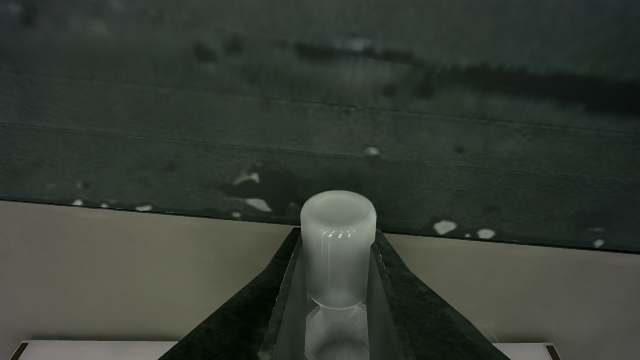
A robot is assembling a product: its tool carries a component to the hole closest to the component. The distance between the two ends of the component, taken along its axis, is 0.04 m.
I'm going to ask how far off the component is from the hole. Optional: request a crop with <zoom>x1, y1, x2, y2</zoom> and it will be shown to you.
<zoom>180, 90, 450, 360</zoom>
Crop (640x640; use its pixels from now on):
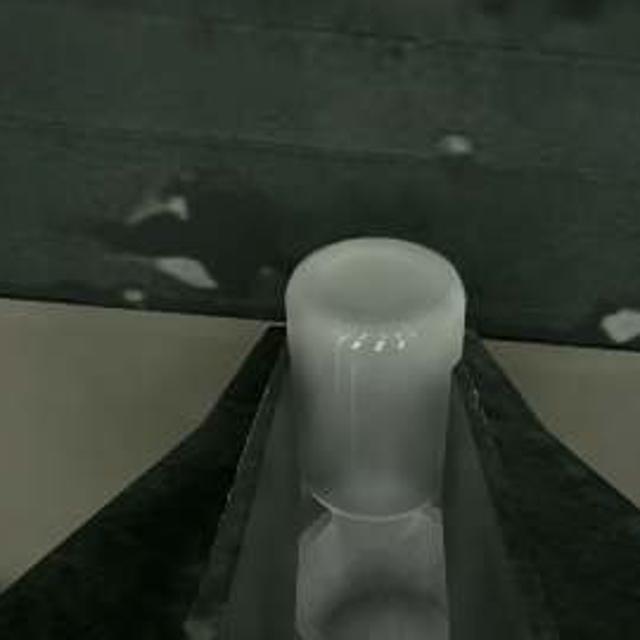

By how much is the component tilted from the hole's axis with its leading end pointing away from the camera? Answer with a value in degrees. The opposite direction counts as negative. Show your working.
Leading end at (375, 513)
30 mm back along its center line: (376, 346)
If it were straight, that would be at (373, 366)
The difference has a component of 20.9 px away from the camera
At about 6.25 px/mm, that's 20.9 / 6.25 = 3.3 mm
Its tail end leans asin(3.3 / 30) = 6° that way, so its leading end points toward the camera
Final answer: -6

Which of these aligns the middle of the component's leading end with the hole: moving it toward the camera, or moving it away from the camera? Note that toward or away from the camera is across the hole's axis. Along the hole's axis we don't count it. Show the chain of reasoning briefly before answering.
Leading end at (375, 513), hole at (386, 579)
Gap along the axis ≈ 8.3 mm
Pushed straight in, it lands at (375, 546)
Its miss has a component of 33.0 px away from the camera
Scale that way ≈ 6.53 px/mm
Offset = 33.0 / 6.53 = 5.1 mm
Final answer: toward

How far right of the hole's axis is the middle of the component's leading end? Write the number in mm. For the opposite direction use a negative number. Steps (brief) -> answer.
Leading end at (375, 513), hole at (386, 579)
Gap along the axis ≈ 8.3 mm
Pushed straight in, it lands at (375, 546)
Its miss has a component of 10.5 px left
Scale that way ≈ 7.06 px/mm
Offset = 10.5 / 7.06 = 1.5 mm
Final answer: -1.5

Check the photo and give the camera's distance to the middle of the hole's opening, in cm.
13.5 cm

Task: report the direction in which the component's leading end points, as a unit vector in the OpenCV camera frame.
[0.02, 0.85, 0.53]

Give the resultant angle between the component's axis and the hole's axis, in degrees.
6°
